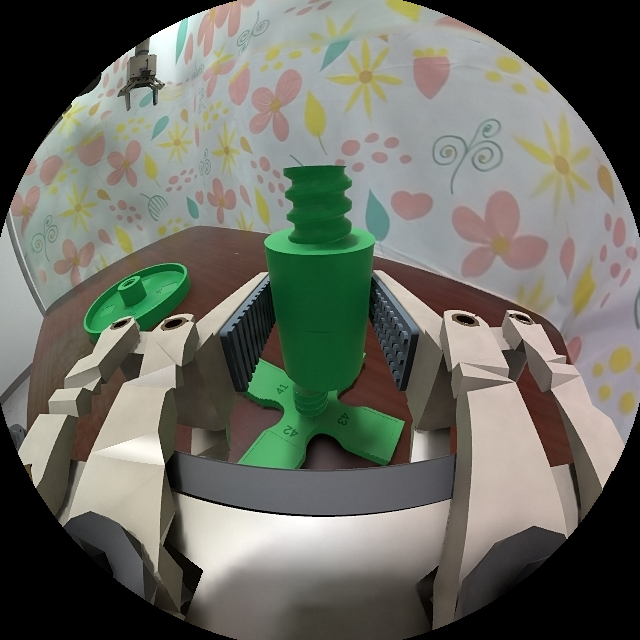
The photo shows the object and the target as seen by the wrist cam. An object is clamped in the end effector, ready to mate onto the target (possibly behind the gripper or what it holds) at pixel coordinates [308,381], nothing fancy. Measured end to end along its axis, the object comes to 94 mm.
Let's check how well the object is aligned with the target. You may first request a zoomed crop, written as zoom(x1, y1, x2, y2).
zoom(200, 220, 420, 440)
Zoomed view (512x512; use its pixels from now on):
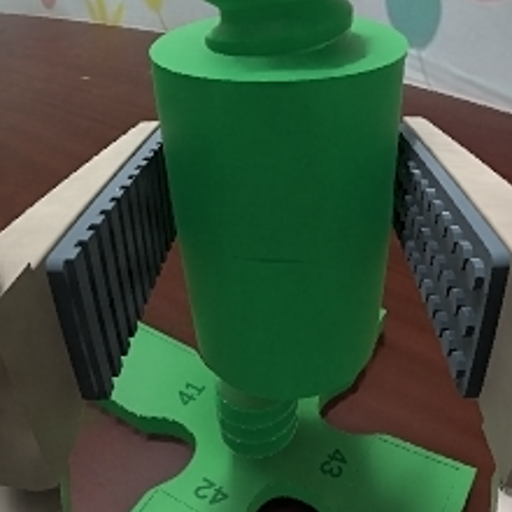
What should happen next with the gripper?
Shift the object 9 mm left and 3 mm farther from the camera. Then guide it straight on.
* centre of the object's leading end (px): [286, 326]
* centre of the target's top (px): [253, 376]
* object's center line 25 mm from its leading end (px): [284, 241]
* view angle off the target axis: 36°
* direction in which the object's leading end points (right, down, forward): [0.03, 0.80, 0.60]
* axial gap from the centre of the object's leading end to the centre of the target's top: 23 mm
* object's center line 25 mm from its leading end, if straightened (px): [286, 244]
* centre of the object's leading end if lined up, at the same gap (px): [248, 319]
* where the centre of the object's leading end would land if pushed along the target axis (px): [286, 383]
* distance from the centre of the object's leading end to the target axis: 9 mm
